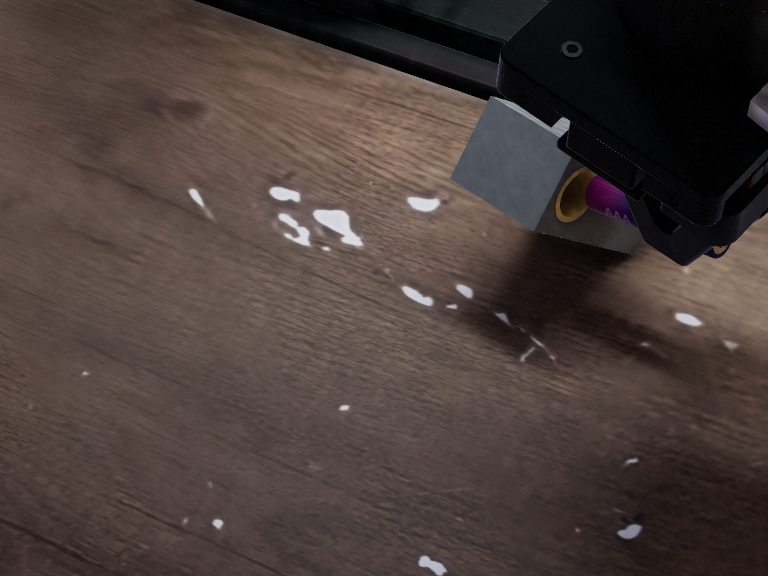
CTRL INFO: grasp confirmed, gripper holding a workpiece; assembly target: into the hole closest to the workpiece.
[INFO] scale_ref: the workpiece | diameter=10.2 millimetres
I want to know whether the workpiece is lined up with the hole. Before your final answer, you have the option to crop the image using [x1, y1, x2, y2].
[540, 130, 640, 230]
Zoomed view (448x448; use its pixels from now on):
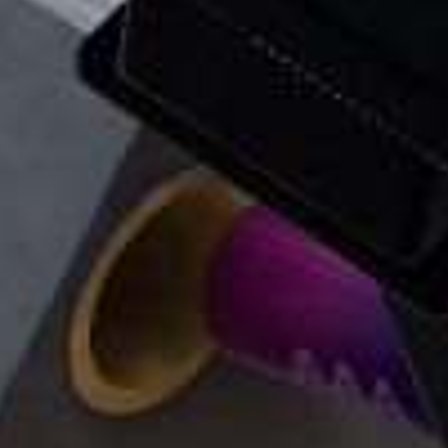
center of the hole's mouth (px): [168, 289]
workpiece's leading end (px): [246, 271]
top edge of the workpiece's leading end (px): [281, 195]
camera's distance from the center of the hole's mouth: 83.5 cm
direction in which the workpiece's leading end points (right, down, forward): [-0.73, -0.32, 0.60]

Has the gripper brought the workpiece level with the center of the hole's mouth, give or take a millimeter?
yes
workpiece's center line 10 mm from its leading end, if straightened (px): [365, 345]
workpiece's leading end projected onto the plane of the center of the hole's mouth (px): [234, 265]

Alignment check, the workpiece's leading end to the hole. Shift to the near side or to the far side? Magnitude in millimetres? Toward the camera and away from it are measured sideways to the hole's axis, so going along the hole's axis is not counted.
5 mm to the near side

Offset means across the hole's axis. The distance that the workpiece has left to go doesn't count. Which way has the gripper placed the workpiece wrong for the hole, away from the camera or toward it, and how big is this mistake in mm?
Away from the camera, 5 mm.

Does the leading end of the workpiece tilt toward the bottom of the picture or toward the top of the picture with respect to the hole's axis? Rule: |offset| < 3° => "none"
down

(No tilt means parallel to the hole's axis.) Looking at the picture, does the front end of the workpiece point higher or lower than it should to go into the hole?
lower

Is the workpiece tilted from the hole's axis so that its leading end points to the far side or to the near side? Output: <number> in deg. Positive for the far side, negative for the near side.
3
